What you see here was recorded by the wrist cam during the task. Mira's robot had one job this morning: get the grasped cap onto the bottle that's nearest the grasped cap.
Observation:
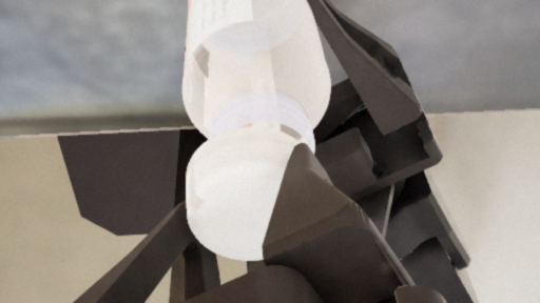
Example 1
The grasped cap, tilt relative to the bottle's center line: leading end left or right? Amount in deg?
0 degrees
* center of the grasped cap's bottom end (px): [251, 175]
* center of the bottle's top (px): [263, 160]
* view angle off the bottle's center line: 40 degrees
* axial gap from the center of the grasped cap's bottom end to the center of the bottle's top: 7 mm
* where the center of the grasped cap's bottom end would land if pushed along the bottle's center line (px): [250, 161]
